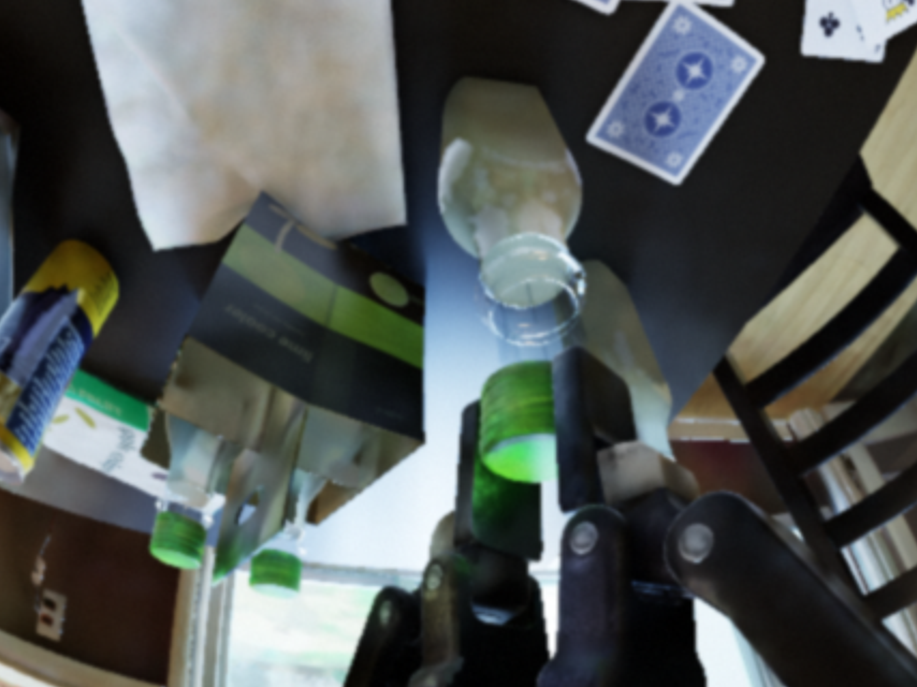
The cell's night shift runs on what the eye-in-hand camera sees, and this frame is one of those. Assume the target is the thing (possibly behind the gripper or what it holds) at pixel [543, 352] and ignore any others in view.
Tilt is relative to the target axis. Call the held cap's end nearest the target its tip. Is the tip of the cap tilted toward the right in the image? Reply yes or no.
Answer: yes
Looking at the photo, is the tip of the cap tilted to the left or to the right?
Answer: To the right.
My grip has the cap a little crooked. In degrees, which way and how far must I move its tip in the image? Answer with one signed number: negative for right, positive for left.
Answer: 7.2°
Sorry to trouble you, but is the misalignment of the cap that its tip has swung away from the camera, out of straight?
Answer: No
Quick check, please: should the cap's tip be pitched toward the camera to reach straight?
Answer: No
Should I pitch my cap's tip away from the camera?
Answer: Yes.
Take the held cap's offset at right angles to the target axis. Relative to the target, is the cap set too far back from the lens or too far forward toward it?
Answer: Too far back from the lens, 9.4 mm.
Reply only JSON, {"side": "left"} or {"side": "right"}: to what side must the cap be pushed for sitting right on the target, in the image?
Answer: {"side": "right"}
